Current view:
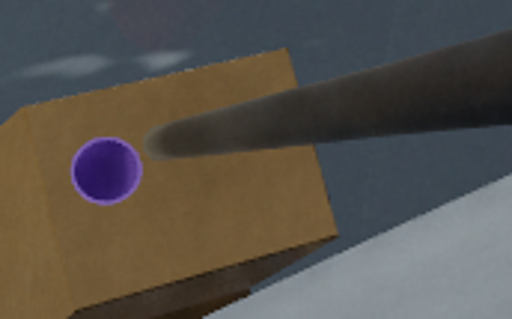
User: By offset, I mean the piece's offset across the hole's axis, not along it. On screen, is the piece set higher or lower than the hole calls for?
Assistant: lower
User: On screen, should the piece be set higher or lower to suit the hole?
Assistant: higher
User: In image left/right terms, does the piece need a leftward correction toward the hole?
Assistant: No
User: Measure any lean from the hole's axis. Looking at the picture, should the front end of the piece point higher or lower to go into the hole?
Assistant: lower
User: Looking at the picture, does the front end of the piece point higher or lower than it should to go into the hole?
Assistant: higher
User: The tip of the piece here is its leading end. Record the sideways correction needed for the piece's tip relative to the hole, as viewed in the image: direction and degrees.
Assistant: Left, 2°
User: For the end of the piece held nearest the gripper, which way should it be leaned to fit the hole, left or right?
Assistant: right
